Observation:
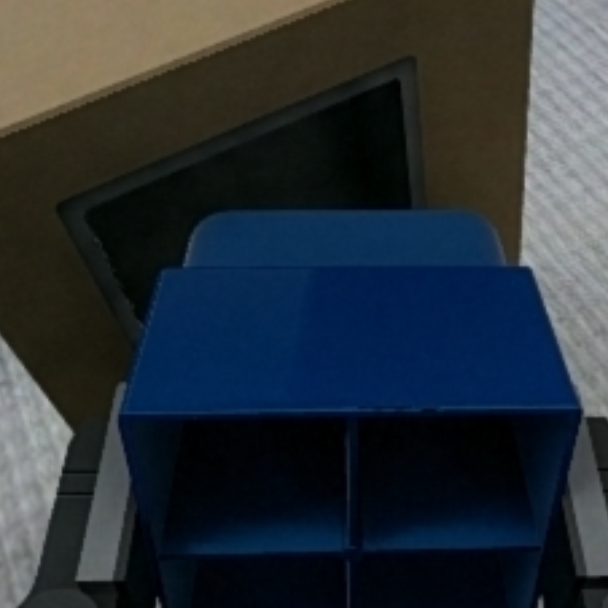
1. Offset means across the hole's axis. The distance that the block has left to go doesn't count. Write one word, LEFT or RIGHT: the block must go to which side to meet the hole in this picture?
LEFT
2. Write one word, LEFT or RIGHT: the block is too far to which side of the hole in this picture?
RIGHT
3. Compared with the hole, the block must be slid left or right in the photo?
Left
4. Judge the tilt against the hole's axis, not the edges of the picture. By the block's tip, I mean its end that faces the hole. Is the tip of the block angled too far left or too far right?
Too far right
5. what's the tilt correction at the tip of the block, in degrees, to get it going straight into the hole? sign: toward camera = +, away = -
+22°
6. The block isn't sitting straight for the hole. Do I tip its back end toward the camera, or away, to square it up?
Away
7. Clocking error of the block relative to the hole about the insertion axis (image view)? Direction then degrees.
CW 11 deg
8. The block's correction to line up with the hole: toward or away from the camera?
Toward
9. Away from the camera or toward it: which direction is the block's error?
Away from the camera.
